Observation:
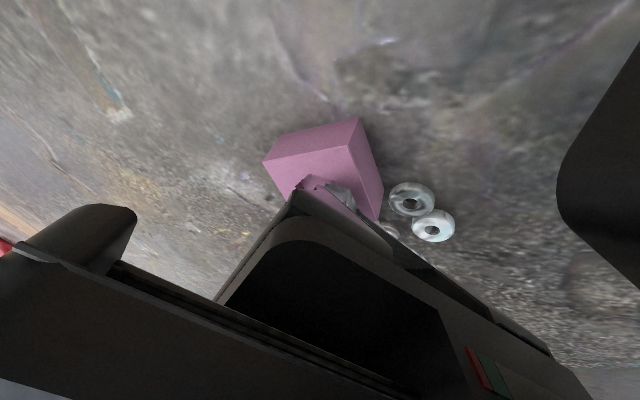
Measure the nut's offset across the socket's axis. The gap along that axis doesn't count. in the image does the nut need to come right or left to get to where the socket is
left

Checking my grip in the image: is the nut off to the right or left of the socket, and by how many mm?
Right, 8 mm

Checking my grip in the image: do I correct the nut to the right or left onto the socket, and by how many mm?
Left, 8 mm

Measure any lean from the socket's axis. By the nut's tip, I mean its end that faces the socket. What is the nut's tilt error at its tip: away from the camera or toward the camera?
The tip is off by 5° away from the camera.

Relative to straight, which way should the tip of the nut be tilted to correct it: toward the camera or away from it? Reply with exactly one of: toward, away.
toward

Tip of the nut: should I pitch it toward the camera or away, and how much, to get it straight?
Toward, 5°

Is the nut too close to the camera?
Yes.

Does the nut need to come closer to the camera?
No.
